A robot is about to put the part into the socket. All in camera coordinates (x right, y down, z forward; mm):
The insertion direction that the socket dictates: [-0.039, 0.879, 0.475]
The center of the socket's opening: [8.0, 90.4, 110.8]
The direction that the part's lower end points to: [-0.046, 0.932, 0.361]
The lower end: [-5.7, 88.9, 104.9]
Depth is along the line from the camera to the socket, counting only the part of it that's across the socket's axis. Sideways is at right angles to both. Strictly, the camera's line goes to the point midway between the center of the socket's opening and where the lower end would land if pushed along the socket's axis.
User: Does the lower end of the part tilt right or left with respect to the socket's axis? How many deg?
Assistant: 0°

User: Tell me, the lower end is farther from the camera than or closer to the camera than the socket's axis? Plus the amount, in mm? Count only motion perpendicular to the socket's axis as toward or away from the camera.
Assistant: 6.1 mm closer

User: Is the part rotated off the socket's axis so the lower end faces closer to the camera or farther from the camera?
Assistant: closer

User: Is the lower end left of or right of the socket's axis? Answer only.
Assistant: left
